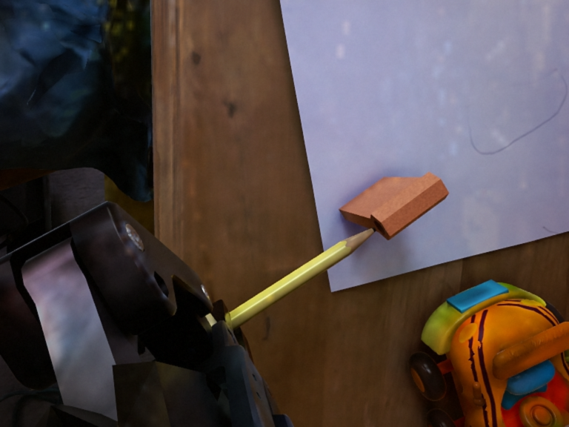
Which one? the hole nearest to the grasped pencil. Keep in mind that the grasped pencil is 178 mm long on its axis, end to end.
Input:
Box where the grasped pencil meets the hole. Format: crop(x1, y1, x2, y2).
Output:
crop(310, 180, 410, 280)
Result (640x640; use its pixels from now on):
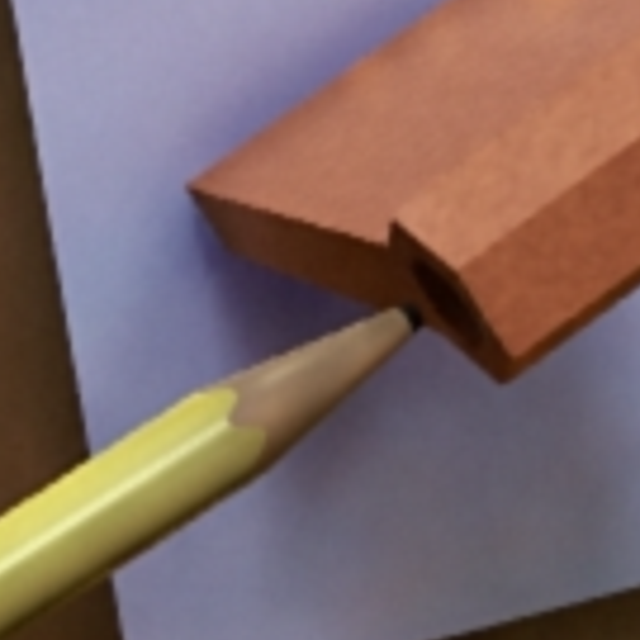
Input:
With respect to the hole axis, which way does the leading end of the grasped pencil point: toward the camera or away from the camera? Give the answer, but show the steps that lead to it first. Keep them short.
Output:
If it were straight, the grasped pencil would be seen about 77° from end-on
It's seen about 70° from end-on
Its back end leans 77 - 70 = 7° toward the camera, so its leading end points away from the camera
Answer: Away
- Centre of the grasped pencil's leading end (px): (420, 310)
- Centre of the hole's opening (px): (446, 302)
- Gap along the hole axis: 1.8 mm
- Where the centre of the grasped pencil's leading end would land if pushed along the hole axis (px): (441, 295)
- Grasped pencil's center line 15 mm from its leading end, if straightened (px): (251, 434)
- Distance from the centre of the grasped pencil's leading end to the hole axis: 0.6 mm
